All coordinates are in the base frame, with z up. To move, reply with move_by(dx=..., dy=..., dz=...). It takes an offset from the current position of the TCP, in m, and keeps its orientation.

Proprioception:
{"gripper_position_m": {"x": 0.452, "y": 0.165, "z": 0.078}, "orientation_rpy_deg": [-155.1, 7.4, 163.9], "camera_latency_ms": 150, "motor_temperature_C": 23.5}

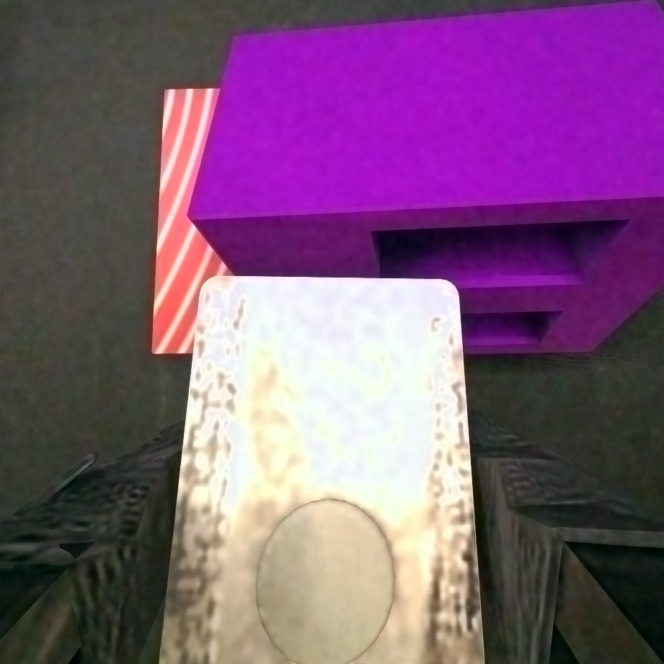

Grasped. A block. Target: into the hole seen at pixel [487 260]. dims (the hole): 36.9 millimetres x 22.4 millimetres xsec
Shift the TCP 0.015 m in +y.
move_by(dx=0.000, dy=0.015, dz=0.000)
